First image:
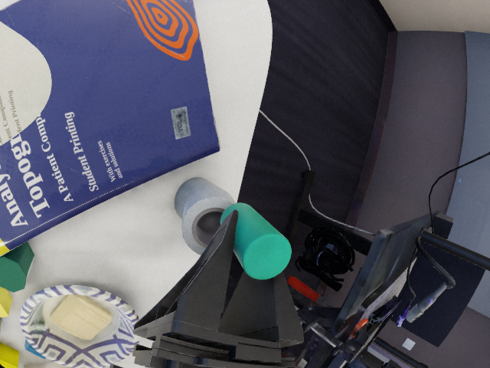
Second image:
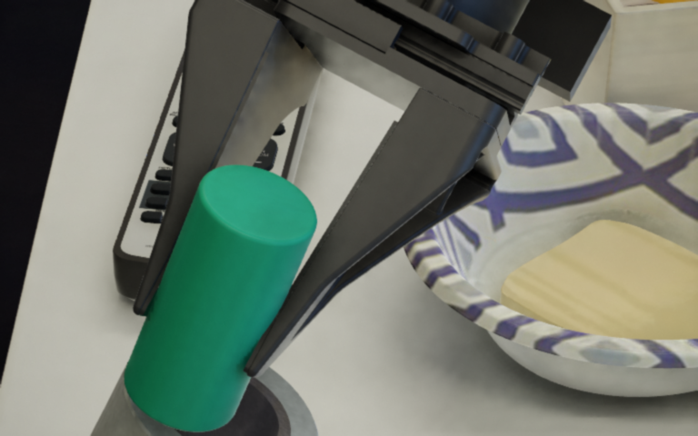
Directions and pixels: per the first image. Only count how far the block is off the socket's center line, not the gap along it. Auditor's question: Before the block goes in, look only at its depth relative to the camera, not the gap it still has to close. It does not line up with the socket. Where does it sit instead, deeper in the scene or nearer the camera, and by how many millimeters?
Nearer the camera, 4.0 mm
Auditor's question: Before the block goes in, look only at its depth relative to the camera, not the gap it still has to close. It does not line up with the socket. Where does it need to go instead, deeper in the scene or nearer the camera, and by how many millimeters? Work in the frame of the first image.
Deeper in the scene, 4.0 mm
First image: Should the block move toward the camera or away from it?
away
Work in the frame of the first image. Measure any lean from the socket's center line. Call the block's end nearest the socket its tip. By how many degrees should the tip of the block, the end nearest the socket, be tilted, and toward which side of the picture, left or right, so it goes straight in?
4° to the right
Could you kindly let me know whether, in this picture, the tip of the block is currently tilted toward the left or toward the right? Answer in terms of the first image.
The tip is tilted toward the left.
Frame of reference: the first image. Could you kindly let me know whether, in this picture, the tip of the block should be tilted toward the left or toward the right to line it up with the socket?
The tip should be tilted toward the right.
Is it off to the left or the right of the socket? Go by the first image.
right
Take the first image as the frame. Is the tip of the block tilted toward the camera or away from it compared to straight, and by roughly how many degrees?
Toward the camera, 2°
